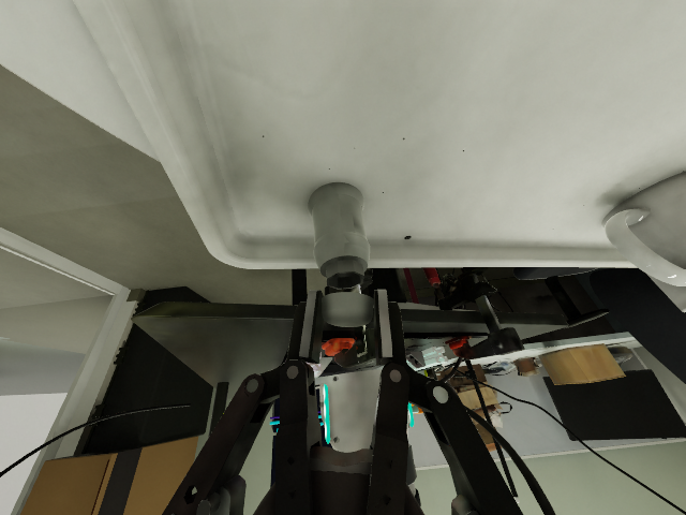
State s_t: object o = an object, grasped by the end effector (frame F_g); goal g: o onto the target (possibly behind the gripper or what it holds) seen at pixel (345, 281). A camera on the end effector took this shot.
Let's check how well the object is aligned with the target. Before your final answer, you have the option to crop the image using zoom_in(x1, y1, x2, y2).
zoom_in(290, 240, 400, 350)
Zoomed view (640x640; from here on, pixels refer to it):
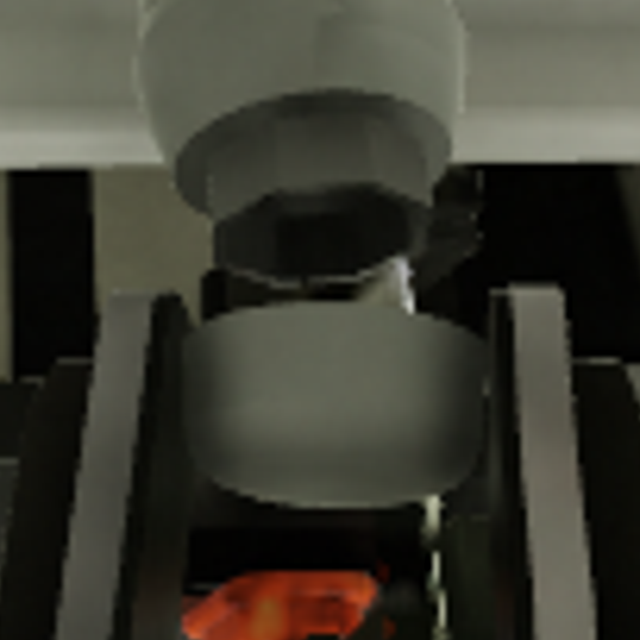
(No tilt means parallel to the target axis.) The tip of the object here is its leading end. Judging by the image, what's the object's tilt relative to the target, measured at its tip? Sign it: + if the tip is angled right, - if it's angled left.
8°
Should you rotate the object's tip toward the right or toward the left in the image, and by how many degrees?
Toward the left, 8°
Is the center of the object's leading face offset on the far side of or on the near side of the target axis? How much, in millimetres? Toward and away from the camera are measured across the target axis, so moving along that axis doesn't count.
near side, 1.7 mm
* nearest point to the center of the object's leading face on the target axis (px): [337, 362]
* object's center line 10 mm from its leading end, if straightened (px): [347, 454]
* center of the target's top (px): [322, 237]
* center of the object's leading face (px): [335, 356]
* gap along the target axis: 14.3 mm
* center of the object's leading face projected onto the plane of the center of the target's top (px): [320, 231]
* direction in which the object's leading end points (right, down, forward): [0.03, -0.87, 0.48]
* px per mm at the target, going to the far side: 4.2
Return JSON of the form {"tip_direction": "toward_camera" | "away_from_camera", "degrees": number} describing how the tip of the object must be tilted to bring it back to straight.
{"tip_direction": "away_from_camera", "degrees": 3}
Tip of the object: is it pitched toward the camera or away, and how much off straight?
Toward, 3°
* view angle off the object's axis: 72°
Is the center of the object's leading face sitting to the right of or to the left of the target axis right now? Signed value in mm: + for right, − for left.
-0.1
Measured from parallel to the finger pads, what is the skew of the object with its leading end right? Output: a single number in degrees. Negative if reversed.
0
